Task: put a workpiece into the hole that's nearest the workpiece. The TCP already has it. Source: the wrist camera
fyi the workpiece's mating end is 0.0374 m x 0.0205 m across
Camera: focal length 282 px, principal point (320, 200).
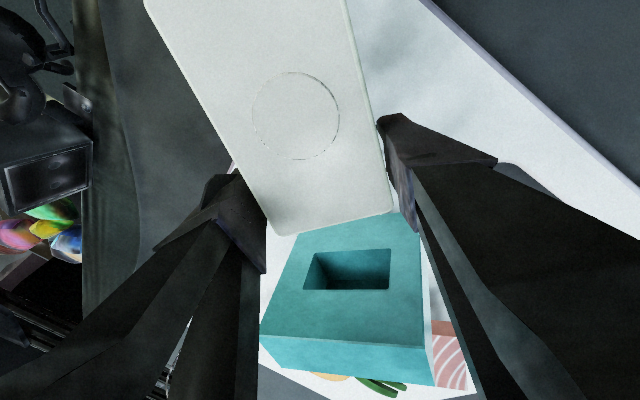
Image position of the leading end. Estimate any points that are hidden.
(334, 206)
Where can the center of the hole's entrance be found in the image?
(346, 268)
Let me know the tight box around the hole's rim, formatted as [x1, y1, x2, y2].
[301, 248, 391, 289]
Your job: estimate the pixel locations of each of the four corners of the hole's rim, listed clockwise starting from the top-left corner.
(314, 252), (391, 248), (388, 289), (301, 289)
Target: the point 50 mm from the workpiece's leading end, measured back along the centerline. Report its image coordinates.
(267, 42)
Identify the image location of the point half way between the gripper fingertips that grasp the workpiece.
(319, 151)
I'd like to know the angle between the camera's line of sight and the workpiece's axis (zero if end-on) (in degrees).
57°
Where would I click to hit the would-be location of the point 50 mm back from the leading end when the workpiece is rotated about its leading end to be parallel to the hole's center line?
(269, 41)
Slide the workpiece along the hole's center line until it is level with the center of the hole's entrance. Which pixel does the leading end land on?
(368, 292)
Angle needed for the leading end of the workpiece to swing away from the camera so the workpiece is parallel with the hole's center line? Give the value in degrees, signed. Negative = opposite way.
+1
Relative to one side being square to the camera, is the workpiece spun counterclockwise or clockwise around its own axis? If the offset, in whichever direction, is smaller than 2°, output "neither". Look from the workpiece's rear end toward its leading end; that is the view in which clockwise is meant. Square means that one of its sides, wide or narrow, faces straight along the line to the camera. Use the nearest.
Clockwise
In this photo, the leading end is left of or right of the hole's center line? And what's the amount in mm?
Right, 4.8 mm
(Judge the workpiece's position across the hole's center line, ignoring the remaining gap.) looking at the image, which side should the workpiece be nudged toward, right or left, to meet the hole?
left
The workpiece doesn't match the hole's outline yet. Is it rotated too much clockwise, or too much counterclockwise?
It's rotated too much counterclockwise.
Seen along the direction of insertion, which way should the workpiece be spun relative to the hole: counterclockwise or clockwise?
It should be spun clockwise.
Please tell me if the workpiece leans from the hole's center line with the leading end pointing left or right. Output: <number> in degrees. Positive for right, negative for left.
+1
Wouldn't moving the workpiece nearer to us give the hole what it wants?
No
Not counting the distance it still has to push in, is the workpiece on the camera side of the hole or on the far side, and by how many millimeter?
On the camera side, 16.9 mm.
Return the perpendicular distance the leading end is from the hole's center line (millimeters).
17.5 mm
